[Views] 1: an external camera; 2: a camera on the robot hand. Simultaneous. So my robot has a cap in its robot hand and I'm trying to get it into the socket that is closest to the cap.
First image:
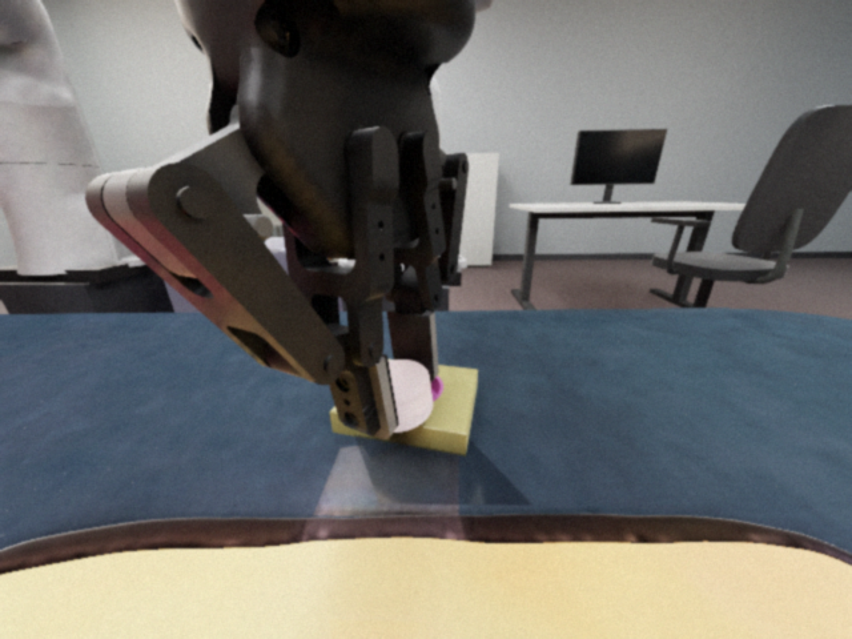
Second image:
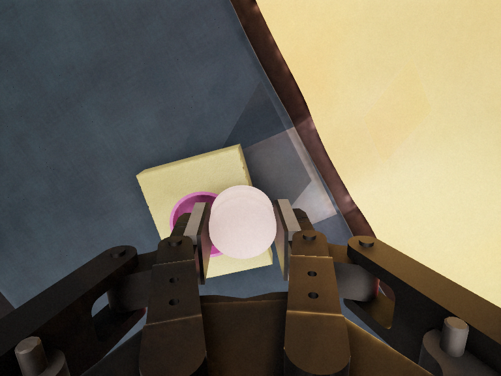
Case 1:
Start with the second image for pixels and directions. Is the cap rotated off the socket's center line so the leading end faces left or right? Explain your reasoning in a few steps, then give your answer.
Leading end at (242, 214)
10 mm back along its center line: (242, 223)
If it were straight, that would be at (240, 222)
The difference has a component of 2.2 px right
At about 2.09 px/mm, that's 2.2 / 2.09 = 1.1 mm
Its rear end leans asin(1.1 / 10) = 6° that way, so its leading end points left
Final answer: left
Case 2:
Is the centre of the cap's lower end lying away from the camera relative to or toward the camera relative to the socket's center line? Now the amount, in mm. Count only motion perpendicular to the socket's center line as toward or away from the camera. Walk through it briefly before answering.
The second image: leading end at (242, 214), socket at (205, 225)
The first image: leading end at (399, 406), socket at (408, 386)
Let g be the gap along the axis, d the offset away from the second image's camera, and s the offset to the right in the second image
s ≈ 16.3 mm
In the second image it looks -12.7 mm out along the axis: 0.45 g + 0.89 d - 0.09 s = -12.7
In the first image it looks -9.3 mm out along the axis: 0.83 g + 0.45 d - 0.33 s = -9.3
Solving: g = 2.9 mm, d = -14.1 mm
Final answer: toward, 14.1 mm
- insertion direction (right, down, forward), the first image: [0.01, 0.93, 0.38]
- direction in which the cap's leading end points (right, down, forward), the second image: [-0.04, -0.34, 0.94]
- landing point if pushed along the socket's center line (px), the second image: (242, 212)
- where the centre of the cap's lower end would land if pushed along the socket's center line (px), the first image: (399, 412)
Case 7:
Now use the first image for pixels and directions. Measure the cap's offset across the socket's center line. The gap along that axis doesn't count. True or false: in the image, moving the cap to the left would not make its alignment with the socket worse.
False
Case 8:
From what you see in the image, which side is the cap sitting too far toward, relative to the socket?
The left
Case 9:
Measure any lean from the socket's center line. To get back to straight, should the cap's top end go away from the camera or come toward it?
Away
